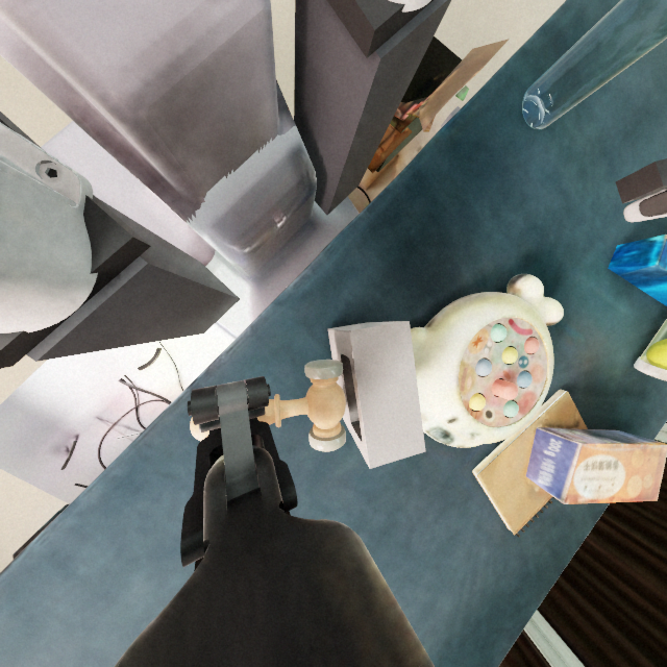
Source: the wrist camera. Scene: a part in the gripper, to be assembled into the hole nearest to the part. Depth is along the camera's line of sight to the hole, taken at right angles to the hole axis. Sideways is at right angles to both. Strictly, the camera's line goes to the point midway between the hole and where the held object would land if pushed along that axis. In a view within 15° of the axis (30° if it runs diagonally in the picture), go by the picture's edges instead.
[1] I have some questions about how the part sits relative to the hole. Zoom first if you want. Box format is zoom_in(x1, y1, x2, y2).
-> zoom_in(130, 300, 390, 560)
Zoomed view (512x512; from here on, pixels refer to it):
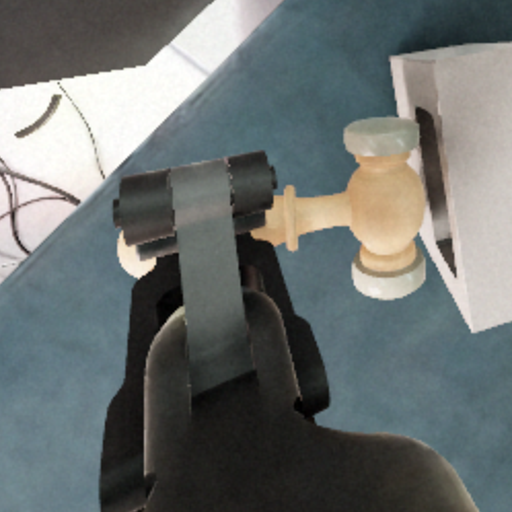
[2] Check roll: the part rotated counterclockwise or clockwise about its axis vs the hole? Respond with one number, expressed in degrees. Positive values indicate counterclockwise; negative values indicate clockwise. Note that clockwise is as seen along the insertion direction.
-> -1
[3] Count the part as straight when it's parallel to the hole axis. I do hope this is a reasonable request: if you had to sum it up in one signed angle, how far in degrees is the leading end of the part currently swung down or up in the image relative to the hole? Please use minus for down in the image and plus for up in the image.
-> -4°
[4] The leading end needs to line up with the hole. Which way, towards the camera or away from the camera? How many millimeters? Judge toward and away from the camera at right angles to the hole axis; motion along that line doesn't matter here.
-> Can't tell exactly from this view: somewhere between 5.0 mm towards and 14.0 mm away. A closer look or another angle would help.
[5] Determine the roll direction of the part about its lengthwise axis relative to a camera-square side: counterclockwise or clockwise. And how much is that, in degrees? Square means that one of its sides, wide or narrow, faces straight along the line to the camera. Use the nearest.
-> Clockwise, 23 degrees
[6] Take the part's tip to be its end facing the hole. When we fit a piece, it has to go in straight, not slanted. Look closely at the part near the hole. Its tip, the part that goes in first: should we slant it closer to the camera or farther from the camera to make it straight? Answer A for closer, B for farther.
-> A
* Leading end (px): [423, 195]
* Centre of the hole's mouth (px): [434, 186]
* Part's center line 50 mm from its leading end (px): [313, 213]
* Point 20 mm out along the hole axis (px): [392, 196]
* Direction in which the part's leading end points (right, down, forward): [0.96, -0.07, 0.27]
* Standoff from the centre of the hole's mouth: 5.9 mm
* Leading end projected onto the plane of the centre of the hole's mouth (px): [435, 192]
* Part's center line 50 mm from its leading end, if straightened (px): [315, 221]
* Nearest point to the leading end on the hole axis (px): [422, 189]
